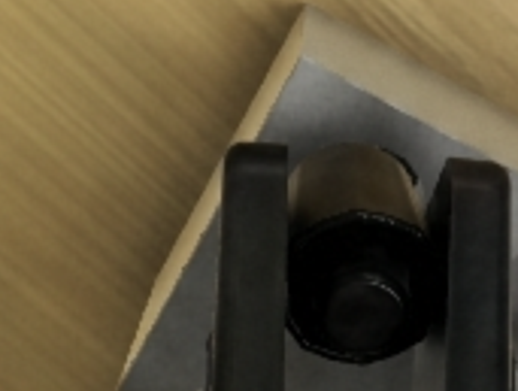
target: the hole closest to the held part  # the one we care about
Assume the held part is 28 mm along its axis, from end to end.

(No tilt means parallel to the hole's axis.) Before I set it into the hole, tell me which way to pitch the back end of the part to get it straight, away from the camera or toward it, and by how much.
Toward the camera by 5°

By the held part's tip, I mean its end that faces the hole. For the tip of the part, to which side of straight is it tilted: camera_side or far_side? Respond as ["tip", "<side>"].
["tip", "camera_side"]

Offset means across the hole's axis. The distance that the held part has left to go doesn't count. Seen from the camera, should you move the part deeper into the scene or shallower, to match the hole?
Deeper

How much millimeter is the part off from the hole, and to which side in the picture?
0.6 mm to the left

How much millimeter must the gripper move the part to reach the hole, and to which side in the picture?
0.6 mm to the right

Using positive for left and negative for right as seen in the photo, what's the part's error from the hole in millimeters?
+0.6 mm

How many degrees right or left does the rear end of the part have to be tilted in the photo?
2° left.

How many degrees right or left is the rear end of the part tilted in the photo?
2° right.
